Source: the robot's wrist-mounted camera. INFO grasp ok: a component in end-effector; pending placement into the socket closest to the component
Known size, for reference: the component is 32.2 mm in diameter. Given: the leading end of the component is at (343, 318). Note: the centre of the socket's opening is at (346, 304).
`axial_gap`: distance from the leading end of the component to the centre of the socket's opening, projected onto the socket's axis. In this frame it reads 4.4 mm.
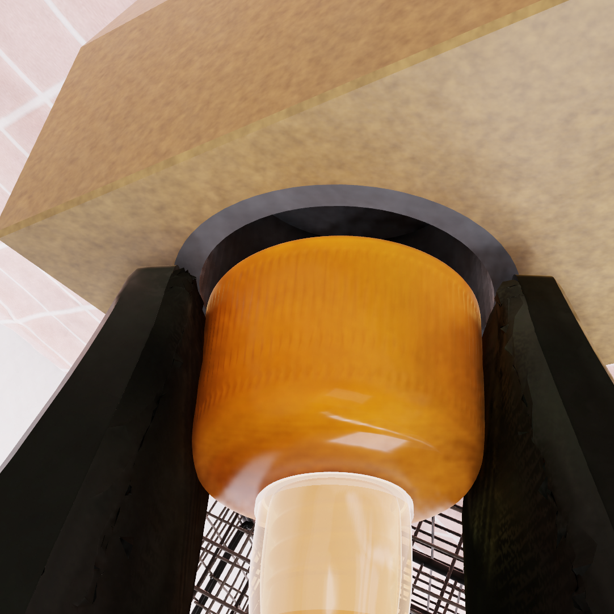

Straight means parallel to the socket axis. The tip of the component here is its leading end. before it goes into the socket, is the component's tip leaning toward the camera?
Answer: no
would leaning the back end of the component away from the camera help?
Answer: yes
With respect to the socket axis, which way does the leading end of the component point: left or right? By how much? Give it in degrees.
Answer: 0°
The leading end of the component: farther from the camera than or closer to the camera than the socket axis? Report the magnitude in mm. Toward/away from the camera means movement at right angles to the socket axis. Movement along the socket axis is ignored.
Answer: Closer, 3 mm
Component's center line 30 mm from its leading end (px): (328, 585)
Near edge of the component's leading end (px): (349, 227)
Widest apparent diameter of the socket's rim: 294 px
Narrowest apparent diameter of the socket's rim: 168 px
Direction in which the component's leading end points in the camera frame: [0.04, -0.75, 0.66]
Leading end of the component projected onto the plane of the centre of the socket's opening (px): (345, 288)
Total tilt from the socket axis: 3°
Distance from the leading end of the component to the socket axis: 3 mm
